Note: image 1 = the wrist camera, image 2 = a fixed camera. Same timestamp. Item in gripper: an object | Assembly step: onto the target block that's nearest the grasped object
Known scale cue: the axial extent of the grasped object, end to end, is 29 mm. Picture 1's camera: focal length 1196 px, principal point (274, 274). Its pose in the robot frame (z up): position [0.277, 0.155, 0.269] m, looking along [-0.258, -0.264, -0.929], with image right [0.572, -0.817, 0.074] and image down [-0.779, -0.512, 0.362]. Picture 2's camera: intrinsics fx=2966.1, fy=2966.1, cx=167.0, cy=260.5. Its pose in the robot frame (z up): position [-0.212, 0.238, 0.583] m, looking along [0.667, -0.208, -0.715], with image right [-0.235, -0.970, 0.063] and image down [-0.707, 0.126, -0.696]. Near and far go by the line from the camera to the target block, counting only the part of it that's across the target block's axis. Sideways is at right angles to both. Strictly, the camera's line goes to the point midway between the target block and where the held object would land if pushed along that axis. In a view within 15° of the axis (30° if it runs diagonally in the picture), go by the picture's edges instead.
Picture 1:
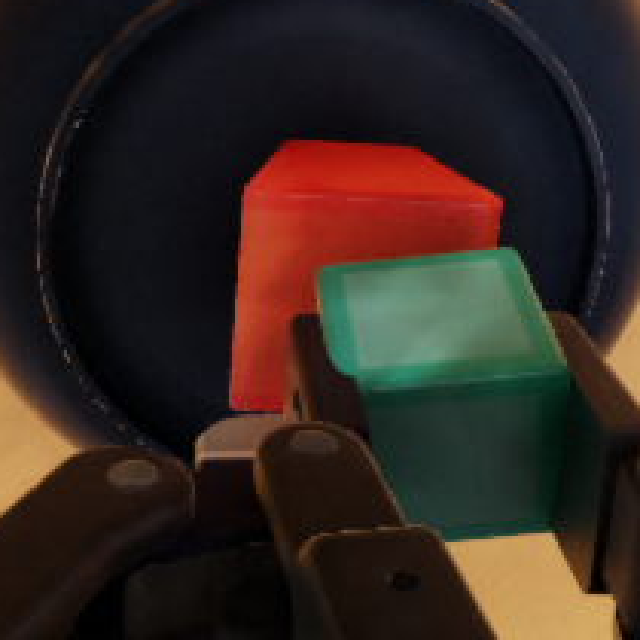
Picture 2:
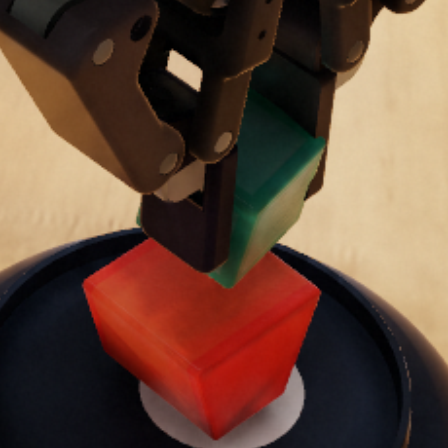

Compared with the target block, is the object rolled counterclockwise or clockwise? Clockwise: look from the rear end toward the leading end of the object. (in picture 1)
counterclockwise
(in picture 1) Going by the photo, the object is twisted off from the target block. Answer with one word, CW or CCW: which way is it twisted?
CCW
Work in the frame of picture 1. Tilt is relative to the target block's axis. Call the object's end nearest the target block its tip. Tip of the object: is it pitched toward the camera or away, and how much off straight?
Toward, 9°
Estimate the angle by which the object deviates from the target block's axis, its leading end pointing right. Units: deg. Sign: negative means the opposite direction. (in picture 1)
5
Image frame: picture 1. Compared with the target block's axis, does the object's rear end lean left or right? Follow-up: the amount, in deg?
5° left
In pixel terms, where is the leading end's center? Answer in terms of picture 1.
(417, 333)
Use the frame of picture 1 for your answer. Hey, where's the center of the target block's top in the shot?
(363, 309)
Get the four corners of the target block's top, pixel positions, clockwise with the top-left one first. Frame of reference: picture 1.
(244, 185), (505, 199), (471, 421), (228, 413)
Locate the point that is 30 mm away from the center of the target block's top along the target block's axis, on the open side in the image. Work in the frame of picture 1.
(395, 396)
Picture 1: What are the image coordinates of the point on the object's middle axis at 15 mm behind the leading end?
(434, 396)
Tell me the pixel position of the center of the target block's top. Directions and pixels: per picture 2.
(202, 284)
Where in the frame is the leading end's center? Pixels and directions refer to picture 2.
(217, 221)
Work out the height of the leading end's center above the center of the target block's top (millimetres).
14.5
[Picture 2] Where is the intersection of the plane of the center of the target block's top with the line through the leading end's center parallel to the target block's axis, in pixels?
(212, 266)
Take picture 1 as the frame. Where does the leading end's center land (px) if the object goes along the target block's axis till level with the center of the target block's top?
(400, 296)
